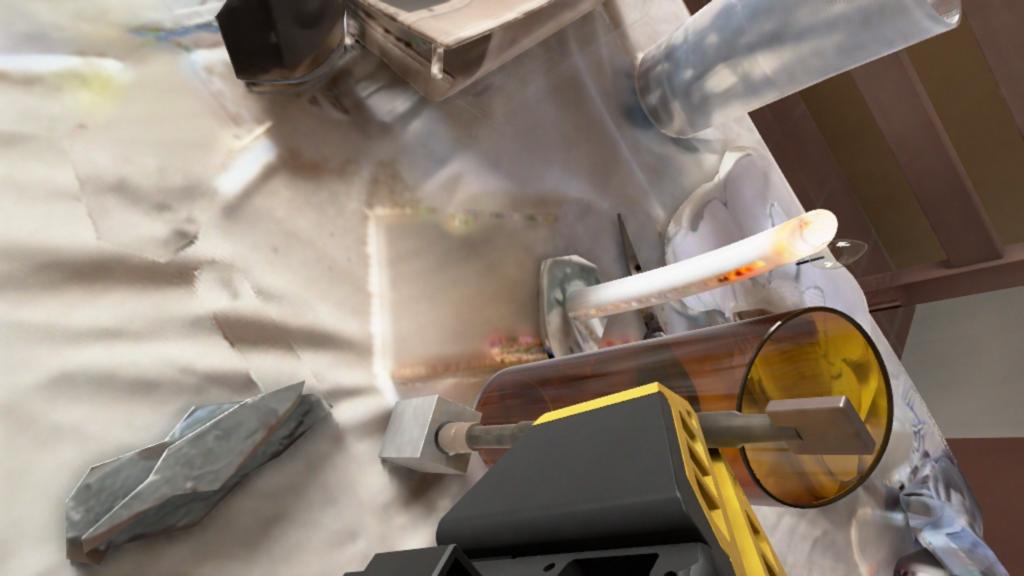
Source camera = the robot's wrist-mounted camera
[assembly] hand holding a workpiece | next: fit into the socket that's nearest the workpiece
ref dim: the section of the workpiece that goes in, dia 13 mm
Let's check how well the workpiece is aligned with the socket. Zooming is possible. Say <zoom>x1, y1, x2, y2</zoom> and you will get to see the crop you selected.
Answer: <zoom>410, 390, 510, 490</zoom>
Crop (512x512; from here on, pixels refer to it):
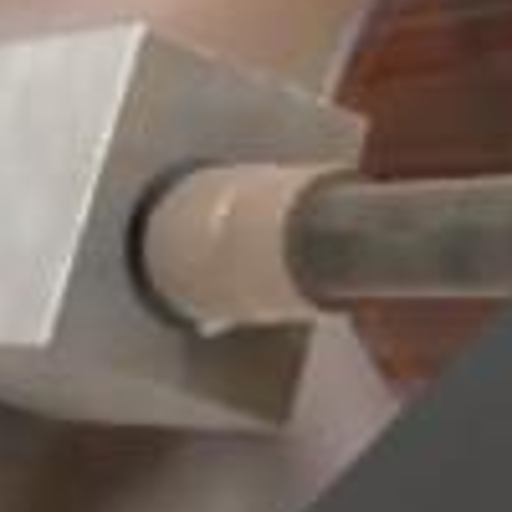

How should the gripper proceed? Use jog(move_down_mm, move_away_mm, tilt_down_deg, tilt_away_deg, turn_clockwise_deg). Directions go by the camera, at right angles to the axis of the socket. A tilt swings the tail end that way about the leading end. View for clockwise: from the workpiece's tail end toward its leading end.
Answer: jog(0.0, 1.9, 0, 0, 0)
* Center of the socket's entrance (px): [201, 245]
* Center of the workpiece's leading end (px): [186, 246]
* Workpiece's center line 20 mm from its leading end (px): [306, 242]
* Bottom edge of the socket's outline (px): [202, 336]
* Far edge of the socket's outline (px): [275, 242]
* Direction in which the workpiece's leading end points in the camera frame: [-0.58, 0.22, 0.78]
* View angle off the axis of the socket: 30 degrees
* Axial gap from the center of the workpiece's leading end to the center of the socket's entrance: 0.9 mm
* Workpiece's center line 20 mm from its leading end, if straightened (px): [306, 241]
